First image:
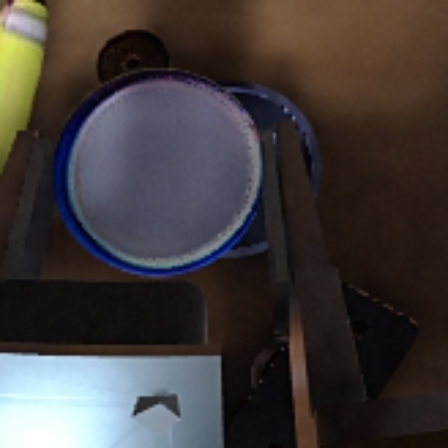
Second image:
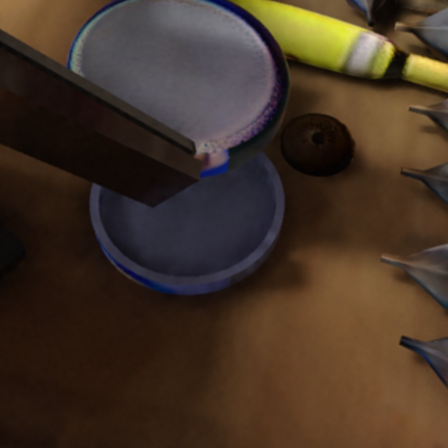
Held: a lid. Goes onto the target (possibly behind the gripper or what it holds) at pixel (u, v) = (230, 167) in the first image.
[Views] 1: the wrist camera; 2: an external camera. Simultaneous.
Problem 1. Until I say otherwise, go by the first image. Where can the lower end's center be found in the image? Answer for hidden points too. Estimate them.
(158, 173)

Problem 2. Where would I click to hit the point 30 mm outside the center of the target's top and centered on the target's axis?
(224, 147)

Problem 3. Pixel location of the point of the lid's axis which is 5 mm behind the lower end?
(156, 168)

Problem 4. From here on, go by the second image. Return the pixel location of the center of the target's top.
(188, 198)

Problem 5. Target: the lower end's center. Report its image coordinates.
(180, 87)

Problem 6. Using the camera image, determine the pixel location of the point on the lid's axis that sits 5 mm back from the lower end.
(181, 71)

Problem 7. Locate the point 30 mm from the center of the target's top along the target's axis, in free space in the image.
(183, 109)

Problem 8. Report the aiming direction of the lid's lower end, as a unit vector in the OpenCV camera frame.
[-0.16, 0.44, 0.88]

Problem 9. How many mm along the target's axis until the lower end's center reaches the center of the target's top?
20 mm

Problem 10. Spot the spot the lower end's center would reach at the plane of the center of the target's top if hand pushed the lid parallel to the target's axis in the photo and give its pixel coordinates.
(184, 144)

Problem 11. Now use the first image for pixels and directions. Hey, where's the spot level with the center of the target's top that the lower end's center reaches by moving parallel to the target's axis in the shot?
(169, 183)

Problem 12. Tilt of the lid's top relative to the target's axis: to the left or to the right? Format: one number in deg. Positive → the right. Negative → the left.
2

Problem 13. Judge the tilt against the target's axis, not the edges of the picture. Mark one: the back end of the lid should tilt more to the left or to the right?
left

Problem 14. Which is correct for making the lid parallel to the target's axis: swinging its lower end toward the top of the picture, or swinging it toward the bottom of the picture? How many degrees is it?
5° up

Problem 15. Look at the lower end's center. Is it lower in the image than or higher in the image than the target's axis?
lower

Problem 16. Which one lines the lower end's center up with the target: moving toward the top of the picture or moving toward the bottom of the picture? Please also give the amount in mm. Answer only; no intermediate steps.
4 mm up

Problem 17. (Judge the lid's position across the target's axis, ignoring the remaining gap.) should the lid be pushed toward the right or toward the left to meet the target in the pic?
toward the right

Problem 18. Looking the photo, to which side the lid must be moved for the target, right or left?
Right

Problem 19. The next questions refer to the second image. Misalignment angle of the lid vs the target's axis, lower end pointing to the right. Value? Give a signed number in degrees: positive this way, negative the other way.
-4
